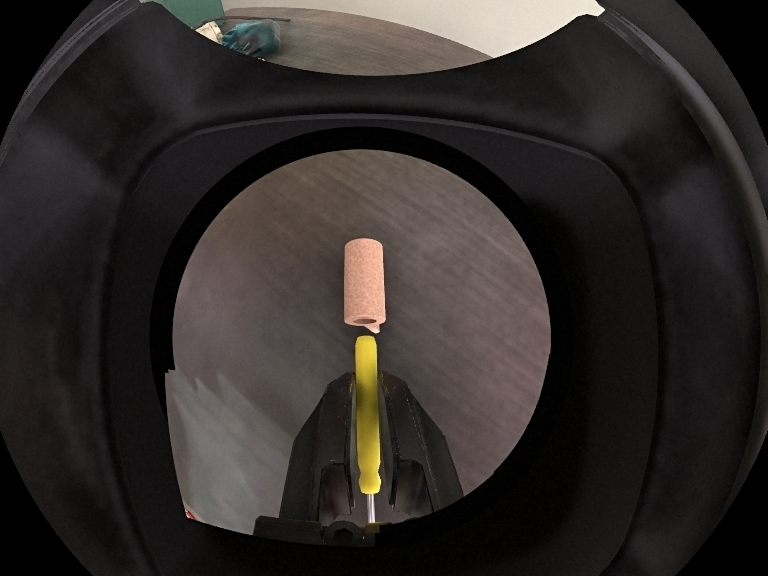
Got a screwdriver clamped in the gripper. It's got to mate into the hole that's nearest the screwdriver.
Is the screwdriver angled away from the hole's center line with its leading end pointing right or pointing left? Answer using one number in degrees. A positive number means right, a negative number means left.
0.6
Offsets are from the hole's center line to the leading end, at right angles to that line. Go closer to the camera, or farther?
Closer.
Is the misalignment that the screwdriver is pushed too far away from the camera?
Yes
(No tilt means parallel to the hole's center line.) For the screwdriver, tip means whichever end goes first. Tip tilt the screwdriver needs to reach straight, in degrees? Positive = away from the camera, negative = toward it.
-4.7°
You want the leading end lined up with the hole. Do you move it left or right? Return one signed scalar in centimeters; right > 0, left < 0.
0.0
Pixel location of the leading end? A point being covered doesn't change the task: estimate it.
(365, 337)
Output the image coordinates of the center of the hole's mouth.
(364, 321)
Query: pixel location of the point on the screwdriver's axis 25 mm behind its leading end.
(367, 399)
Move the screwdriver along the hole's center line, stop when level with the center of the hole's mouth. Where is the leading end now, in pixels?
(365, 322)
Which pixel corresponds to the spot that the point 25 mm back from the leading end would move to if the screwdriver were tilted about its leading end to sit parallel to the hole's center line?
(367, 399)
